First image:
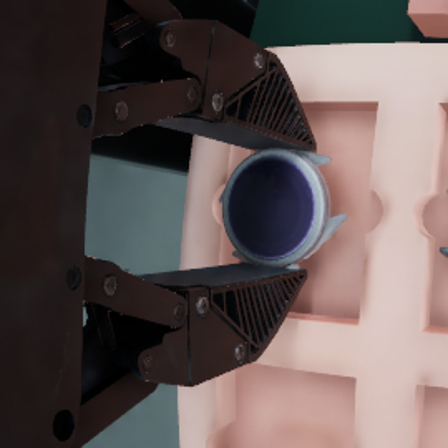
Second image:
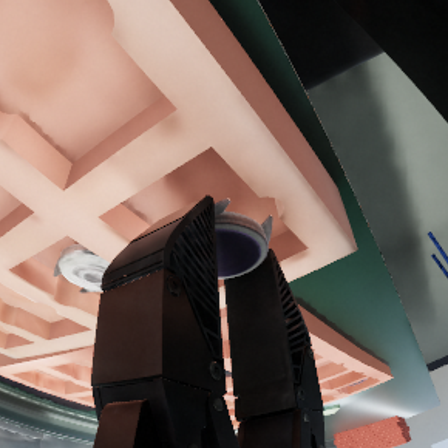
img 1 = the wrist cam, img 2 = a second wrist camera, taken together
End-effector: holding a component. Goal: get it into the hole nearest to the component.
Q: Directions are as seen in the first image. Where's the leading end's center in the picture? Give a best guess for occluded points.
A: (282, 208)
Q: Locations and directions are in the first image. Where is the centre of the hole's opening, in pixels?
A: (291, 209)
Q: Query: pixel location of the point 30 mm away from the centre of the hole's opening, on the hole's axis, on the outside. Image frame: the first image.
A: (251, 205)
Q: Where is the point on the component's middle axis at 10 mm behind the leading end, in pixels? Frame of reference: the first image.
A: (269, 207)
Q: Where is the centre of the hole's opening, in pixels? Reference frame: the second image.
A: (210, 236)
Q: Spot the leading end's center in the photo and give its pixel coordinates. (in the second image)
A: (216, 236)
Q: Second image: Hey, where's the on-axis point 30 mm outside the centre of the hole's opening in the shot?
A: (214, 297)
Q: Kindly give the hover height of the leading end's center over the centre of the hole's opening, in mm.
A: 2 mm
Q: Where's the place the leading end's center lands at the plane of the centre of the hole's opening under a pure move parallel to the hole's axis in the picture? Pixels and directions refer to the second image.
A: (216, 233)
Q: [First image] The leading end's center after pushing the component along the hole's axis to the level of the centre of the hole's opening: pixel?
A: (284, 208)
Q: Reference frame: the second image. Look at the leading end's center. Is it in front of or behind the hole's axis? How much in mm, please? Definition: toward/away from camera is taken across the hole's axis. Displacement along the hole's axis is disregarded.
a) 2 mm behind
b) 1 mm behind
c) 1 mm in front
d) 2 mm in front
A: d
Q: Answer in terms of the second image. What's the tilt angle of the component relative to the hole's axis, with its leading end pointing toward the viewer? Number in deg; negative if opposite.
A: -1
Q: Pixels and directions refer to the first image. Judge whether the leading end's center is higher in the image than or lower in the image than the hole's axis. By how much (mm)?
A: 0 mm
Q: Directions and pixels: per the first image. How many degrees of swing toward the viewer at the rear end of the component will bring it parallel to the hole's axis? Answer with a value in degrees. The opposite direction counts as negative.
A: 0
